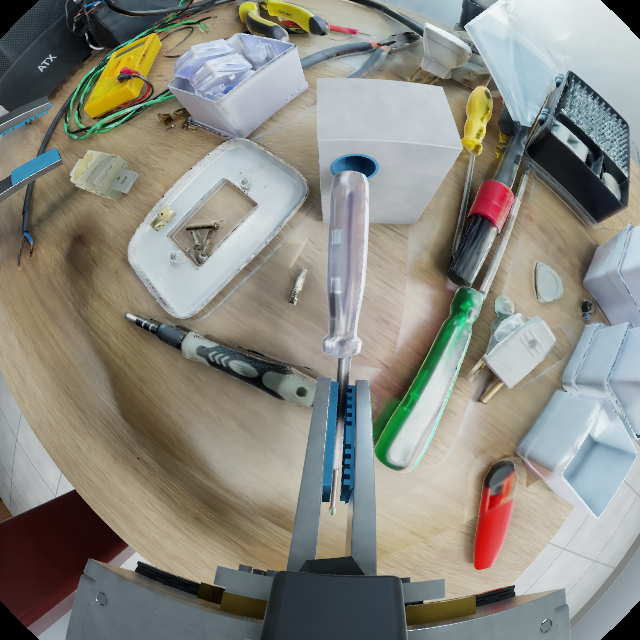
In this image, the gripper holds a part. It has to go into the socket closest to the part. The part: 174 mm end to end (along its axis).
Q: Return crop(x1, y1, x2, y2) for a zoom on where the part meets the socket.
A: crop(260, 120, 460, 320)
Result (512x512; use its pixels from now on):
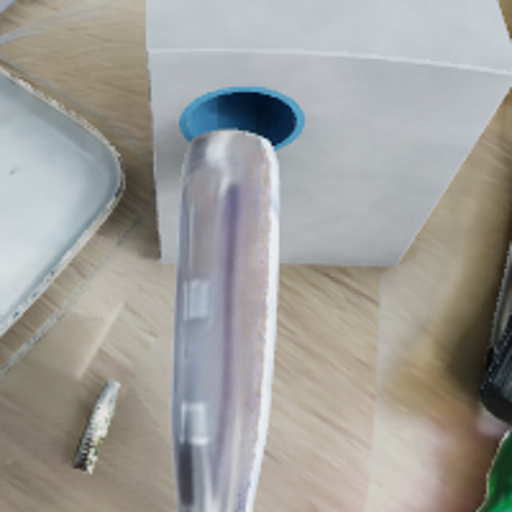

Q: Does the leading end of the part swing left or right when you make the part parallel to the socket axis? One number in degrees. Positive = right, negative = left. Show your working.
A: Leading end at [231, 140]
50 mm back along its center line: [220, 418]
If it were straight, that would be at [245, 411]
The difference has a component of 26.4 px left
At about 6.16 px/mm, that's 26.4 / 6.16 = 4.3 mm
Its tail end leans asin(4.3 / 50) = 5° that way, so its leading end points right
So: -5

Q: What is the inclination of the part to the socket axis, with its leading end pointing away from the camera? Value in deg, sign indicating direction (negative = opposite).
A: -10
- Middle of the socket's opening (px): [242, 123]
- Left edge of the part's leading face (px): [189, 139]
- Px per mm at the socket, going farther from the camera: 3.1
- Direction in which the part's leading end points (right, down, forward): [0.05, -0.99, -0.09]
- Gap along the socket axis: 3.6 mm
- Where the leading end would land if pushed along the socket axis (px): [230, 124]
